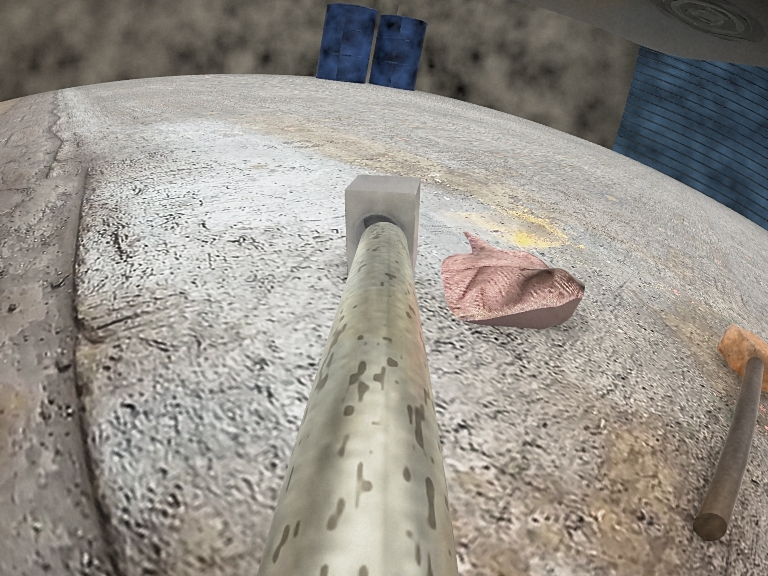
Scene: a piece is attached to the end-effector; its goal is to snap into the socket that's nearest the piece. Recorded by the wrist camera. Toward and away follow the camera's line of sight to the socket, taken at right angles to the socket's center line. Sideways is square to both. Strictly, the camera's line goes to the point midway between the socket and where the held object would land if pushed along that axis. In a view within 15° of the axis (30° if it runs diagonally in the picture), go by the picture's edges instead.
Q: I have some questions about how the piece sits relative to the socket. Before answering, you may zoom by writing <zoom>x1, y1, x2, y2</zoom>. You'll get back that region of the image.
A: <zoom>280, 180, 490, 390</zoom>
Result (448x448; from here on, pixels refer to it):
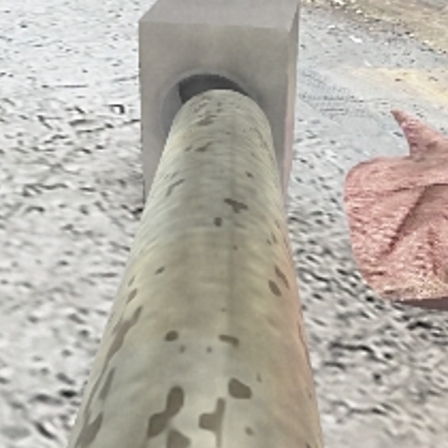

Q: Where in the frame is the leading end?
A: (220, 139)

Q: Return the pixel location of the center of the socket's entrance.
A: (208, 119)

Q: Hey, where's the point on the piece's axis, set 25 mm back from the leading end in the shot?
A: (219, 158)

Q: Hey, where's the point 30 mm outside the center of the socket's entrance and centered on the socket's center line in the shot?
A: (192, 154)

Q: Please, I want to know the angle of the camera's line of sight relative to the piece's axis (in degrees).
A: 14

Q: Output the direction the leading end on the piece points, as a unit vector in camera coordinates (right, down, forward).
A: [0.02, -0.34, 0.94]

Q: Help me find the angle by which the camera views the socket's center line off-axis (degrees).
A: 25

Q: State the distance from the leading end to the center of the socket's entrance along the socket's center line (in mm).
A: 18.9

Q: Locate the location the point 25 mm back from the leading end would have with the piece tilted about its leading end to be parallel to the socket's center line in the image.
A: (207, 171)

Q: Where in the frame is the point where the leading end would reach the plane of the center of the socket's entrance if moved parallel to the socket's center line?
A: (229, 117)

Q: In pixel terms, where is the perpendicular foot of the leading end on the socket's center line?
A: (198, 141)

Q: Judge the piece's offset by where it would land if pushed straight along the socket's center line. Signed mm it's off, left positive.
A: -6.5 mm

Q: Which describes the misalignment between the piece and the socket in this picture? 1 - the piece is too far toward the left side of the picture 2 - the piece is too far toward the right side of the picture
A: 2

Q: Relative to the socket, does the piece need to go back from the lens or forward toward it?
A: Back from the lens, 3.9 mm.

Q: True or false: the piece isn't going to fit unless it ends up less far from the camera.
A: False

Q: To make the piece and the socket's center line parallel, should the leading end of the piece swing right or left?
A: Right

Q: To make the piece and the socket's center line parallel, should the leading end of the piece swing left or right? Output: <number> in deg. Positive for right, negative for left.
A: 4

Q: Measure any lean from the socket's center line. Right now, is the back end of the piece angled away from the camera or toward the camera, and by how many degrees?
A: Toward the camera, 13 degrees

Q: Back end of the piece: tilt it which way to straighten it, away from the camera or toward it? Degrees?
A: Away from the camera, 13°
